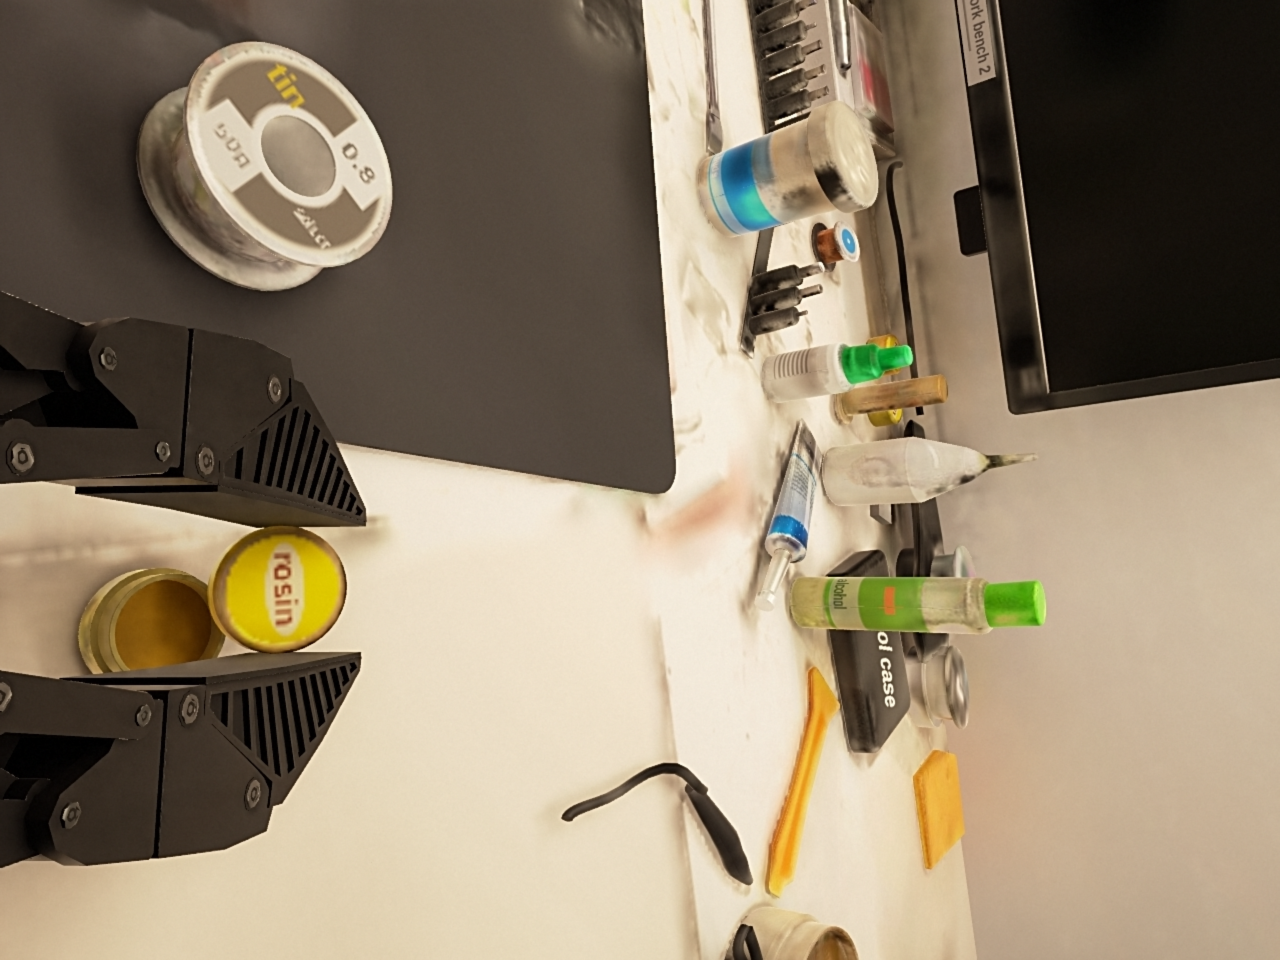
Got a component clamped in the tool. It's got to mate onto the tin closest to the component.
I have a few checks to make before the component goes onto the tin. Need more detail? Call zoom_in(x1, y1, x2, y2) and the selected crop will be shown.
zoom_in(10, 420, 380, 790)
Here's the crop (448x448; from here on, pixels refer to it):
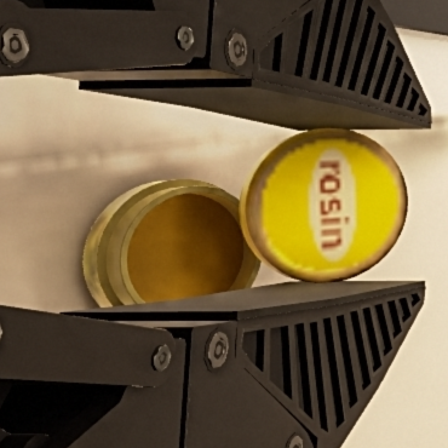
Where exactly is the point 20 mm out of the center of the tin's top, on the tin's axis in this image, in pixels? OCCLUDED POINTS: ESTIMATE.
[244, 254]
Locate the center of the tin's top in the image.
[195, 254]
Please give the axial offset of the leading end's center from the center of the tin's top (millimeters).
17.8 mm
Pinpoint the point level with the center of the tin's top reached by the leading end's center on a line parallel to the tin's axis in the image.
[277, 207]
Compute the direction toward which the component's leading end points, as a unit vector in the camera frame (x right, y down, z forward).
[-0.58, 0.12, 0.81]
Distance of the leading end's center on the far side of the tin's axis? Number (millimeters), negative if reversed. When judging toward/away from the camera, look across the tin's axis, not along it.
16.0
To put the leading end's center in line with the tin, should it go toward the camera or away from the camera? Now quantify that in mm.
toward, 16.0 mm
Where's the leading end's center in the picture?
[322, 205]
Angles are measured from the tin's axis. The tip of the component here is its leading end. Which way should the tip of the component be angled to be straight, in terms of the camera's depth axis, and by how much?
Toward the camera, 17°
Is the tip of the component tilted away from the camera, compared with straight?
Yes
